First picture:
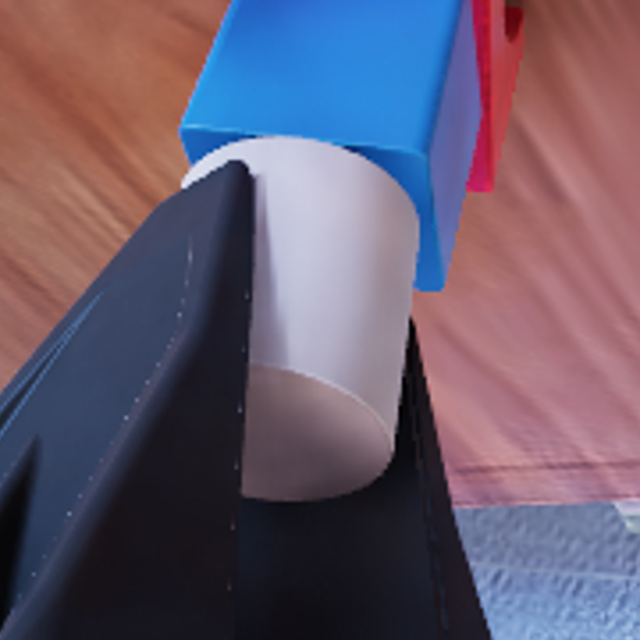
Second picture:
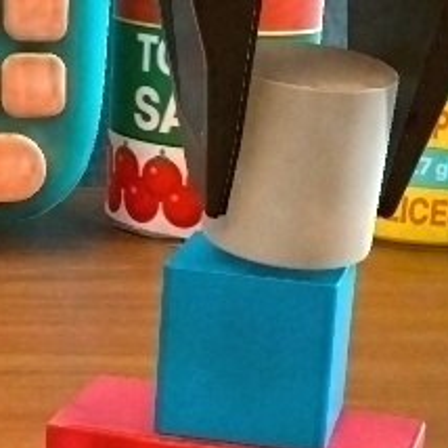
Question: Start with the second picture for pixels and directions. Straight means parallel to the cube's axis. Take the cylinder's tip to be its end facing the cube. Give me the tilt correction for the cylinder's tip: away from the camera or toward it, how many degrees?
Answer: Toward the camera, 7°
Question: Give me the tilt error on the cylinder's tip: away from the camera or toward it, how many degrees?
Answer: Away from the camera, 7°
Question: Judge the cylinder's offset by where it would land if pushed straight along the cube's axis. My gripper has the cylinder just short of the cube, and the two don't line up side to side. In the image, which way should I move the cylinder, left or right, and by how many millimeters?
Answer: Left, 3 mm
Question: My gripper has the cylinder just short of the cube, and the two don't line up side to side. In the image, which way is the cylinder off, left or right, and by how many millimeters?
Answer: Right, 3 mm
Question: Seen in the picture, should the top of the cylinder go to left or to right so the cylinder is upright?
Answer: left
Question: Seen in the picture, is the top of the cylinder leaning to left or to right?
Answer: right
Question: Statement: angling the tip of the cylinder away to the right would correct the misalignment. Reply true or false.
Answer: true
